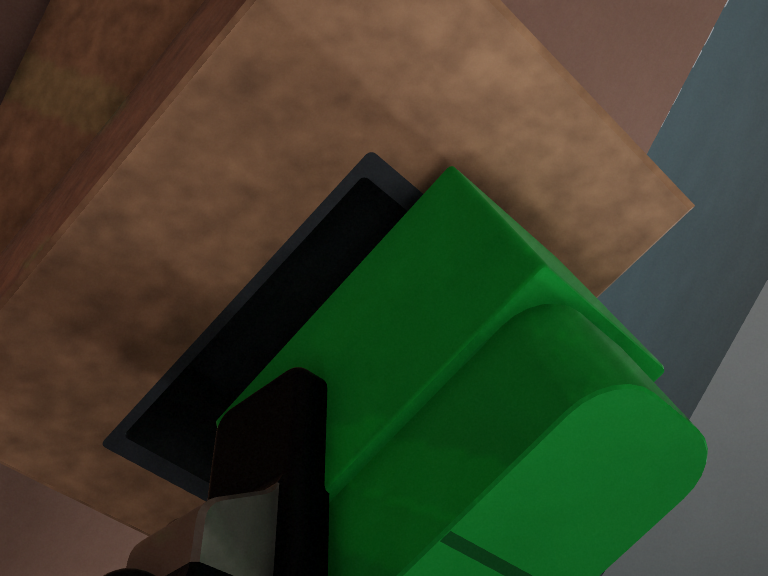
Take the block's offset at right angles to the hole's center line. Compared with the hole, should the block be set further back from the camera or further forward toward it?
Further back
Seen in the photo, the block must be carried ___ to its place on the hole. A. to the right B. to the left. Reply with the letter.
B
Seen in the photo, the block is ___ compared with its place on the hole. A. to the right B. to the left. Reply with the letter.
A
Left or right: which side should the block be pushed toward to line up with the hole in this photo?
left
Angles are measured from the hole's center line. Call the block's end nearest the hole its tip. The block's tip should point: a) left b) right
b
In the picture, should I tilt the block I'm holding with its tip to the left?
No
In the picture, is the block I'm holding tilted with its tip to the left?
Yes
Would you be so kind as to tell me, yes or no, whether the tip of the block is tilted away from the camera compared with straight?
No
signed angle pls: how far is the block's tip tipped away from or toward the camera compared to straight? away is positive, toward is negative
-2°
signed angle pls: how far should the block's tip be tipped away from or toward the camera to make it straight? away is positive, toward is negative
+2°
